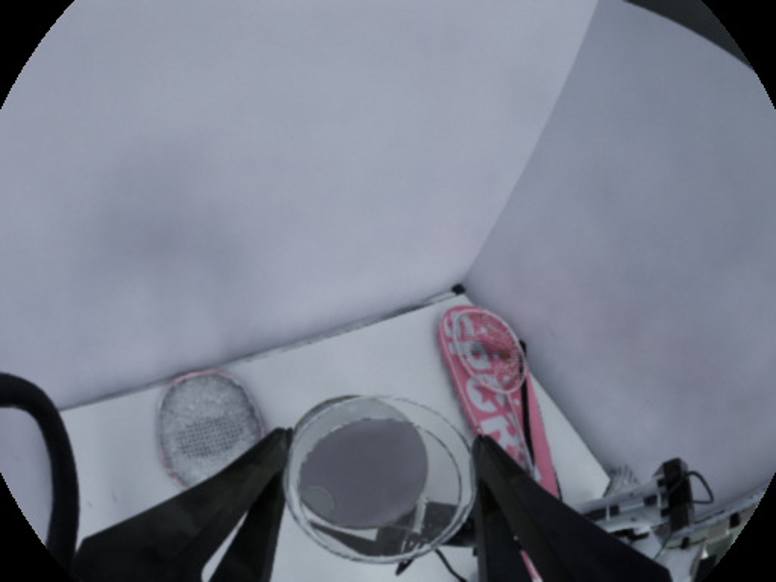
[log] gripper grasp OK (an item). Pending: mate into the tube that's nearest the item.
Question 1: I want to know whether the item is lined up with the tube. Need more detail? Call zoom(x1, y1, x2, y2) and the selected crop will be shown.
zoom(210, 312, 480, 582)
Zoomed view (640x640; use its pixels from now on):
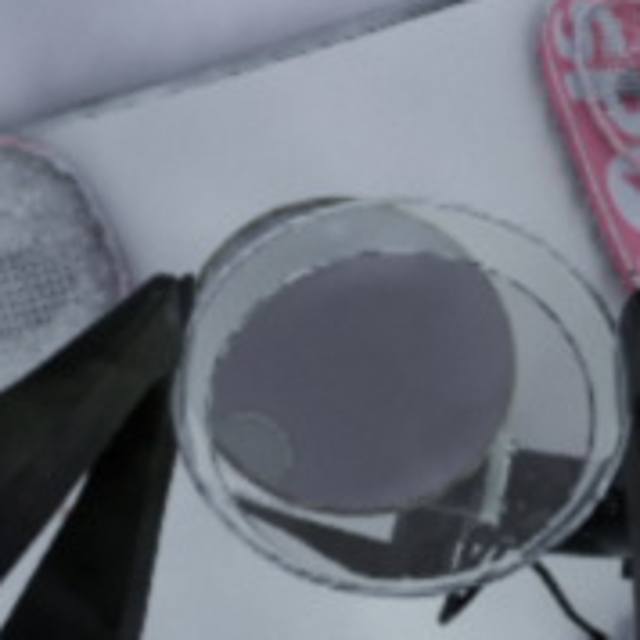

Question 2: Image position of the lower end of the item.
(400, 404)

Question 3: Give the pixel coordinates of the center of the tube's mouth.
(355, 349)

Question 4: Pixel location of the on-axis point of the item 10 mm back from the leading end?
(400, 381)

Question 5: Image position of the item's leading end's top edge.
(402, 249)

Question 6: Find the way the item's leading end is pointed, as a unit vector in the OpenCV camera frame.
[-0.03, 0.85, 0.53]

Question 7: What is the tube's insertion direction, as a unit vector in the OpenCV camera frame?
[-0.27, 0.69, 0.67]

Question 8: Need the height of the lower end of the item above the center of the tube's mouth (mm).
19.5

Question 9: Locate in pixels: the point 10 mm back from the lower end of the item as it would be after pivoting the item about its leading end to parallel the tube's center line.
(417, 395)

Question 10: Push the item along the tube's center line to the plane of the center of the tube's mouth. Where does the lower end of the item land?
(373, 418)

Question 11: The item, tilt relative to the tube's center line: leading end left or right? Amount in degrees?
14° right

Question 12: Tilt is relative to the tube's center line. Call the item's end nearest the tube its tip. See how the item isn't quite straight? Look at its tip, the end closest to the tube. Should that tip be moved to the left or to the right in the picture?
Left

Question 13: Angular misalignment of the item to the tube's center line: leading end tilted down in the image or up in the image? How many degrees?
12° down

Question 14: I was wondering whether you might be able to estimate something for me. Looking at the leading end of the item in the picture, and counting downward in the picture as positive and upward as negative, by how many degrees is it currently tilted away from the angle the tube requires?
+12°

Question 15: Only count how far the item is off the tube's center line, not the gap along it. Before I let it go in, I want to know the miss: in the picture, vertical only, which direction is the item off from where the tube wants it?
Down

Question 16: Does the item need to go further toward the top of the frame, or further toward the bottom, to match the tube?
Further toward the top

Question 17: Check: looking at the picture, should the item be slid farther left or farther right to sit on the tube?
Farther left

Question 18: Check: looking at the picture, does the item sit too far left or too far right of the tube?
Too far right
